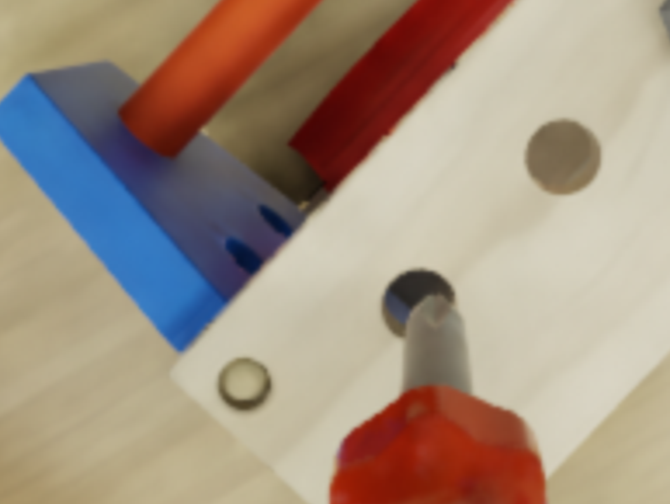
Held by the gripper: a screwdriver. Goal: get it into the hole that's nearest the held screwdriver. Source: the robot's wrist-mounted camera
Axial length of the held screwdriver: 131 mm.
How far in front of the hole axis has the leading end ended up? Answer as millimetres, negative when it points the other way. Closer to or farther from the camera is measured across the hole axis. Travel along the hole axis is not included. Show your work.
Leading end at [434, 305], hole at [419, 306]
Gap along the axis ≈ 17.6 mm
Pushed straight in, it lands at [431, 275]
Its miss has a component of 29.8 px toward the viewer
Scale that way ≈ 5.03 px/mm
Offset = 29.8 / 5.03 = 5.9 mm
So: +5.9
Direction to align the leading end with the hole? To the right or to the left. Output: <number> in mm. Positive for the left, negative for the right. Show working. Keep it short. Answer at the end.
Leading end at [434, 305], hole at [419, 306]
Gap along the axis ≈ 17.6 mm
Pushed straight in, it lands at [431, 275]
Its miss has a component of 14.2 px to the right
Scale that way ≈ 5.12 px/mm
Offset = 14.2 / 5.12 = 2.8 mm
So: +2.8
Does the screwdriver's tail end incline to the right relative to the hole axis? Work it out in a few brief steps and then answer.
Leading end at [434, 305]
50 mm back along its center line: [439, 470]
If it were straight, that would be at [448, 443]
The difference has a component of 11.2 px to the left
At about 8.4 px/mm, that's 11.2 / 8.4 = 1.3 mm
Its tail end leans asin(1.3 / 50) = 1° that way, so its leading end points to the right
So: No
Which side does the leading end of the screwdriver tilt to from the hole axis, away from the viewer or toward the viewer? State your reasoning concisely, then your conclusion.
Leading end at [434, 305]
50 mm back along its center line: [439, 470]
If it were straight, that would be at [448, 443]
The difference has a component of 26.6 px away from the viewer
At about 8.16 px/mm, that's 26.6 / 8.16 = 3.3 mm
Its tail end leans asin(3.3 / 50) = 4° that way, so its leading end points toward the viewer
So: Toward
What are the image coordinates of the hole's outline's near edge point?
[416, 269]
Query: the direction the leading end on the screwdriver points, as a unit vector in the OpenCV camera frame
[-0.01, -0.13, 0.99]
